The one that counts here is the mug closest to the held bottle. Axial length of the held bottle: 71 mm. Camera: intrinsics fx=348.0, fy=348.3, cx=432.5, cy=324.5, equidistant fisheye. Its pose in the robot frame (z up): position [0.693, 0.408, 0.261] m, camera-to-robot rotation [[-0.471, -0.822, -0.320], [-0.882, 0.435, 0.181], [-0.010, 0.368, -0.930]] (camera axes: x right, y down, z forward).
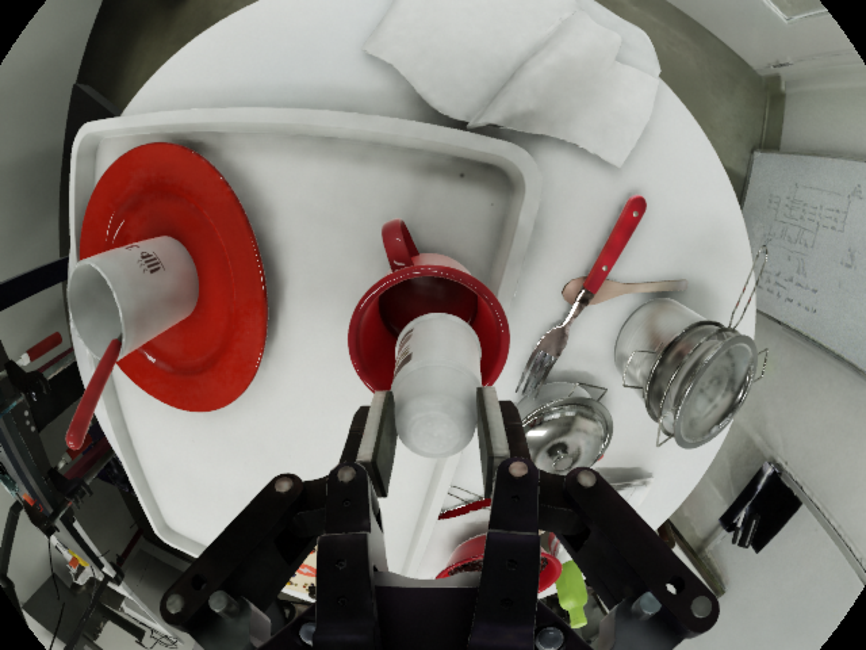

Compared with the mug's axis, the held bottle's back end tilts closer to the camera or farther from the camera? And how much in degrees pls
2° closer
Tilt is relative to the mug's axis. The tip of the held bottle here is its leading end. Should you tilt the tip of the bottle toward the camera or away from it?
toward
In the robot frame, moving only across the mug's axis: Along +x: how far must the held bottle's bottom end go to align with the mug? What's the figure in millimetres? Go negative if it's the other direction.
2.2
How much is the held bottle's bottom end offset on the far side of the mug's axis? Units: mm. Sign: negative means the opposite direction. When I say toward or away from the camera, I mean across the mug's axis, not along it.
-0.2
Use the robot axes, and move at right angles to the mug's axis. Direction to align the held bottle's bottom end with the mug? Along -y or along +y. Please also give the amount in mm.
4.3 mm +y
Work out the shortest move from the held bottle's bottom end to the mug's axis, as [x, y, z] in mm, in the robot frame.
[2.2, 4.3, 0.0]
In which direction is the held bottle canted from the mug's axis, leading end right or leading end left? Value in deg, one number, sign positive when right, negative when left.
1
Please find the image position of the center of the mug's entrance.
(429, 348)
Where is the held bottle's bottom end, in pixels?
(438, 353)
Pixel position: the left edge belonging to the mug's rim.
(356, 346)
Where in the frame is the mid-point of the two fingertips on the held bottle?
(436, 406)
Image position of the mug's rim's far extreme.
(428, 408)
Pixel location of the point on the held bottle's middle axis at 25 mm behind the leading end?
(437, 375)
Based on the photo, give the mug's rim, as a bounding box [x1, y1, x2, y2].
[357, 276, 502, 408]
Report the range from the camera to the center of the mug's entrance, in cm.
19.2 cm
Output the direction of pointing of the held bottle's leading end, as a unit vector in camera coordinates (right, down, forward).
[0.03, -0.34, 0.94]
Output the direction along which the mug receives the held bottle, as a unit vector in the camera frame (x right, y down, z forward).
[0.01, -0.37, 0.93]
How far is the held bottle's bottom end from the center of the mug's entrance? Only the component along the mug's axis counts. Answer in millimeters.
6.6 mm
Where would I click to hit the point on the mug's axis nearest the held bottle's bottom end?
(429, 353)
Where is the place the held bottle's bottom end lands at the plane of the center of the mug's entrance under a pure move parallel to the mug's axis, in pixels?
(438, 347)
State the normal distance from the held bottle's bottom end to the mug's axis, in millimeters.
4.9
